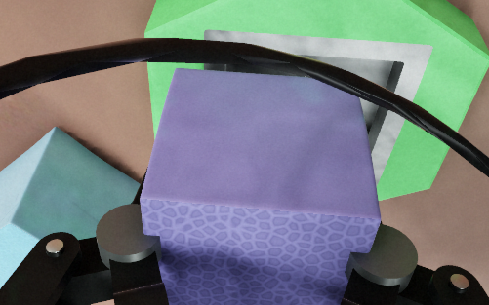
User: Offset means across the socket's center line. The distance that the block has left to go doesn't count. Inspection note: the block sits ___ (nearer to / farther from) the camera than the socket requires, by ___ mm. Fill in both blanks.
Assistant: Nearer to, 4.9 mm
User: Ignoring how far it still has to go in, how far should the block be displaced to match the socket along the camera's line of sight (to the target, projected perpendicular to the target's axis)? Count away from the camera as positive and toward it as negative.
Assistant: +4.9 mm
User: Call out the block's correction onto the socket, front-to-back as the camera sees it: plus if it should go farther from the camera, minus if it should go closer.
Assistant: +4.9 mm
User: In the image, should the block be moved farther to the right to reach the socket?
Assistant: Yes
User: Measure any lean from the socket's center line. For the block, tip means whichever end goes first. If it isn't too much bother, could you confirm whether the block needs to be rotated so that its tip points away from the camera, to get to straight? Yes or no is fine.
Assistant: No
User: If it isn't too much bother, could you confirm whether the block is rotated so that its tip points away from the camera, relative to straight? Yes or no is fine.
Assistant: Yes
